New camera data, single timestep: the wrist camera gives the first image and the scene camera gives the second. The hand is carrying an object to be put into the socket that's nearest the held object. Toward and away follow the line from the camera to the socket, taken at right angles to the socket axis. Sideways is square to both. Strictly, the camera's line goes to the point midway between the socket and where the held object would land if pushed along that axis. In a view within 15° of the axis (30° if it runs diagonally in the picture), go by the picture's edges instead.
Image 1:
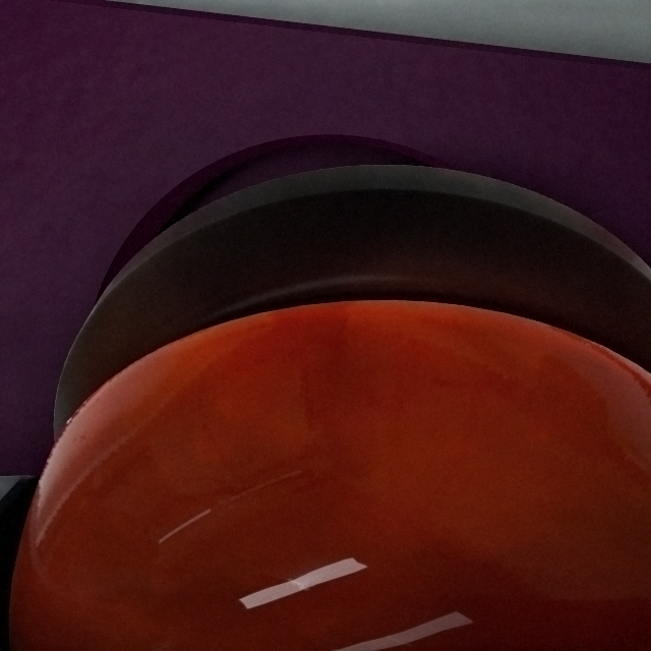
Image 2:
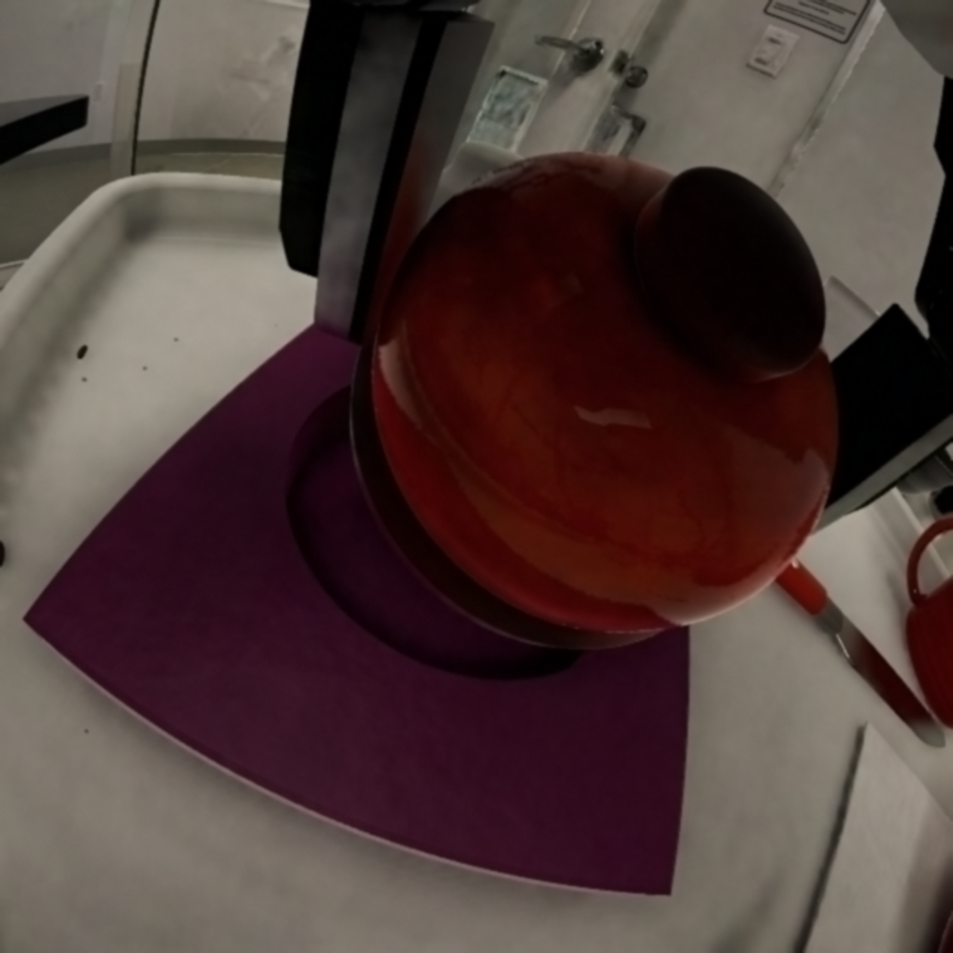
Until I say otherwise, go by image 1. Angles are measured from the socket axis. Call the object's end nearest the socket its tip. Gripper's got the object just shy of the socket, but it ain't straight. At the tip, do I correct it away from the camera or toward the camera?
Away

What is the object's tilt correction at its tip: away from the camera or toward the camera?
The tip needs 25° away from the camera.

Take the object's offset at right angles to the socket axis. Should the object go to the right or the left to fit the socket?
It should go to the left.
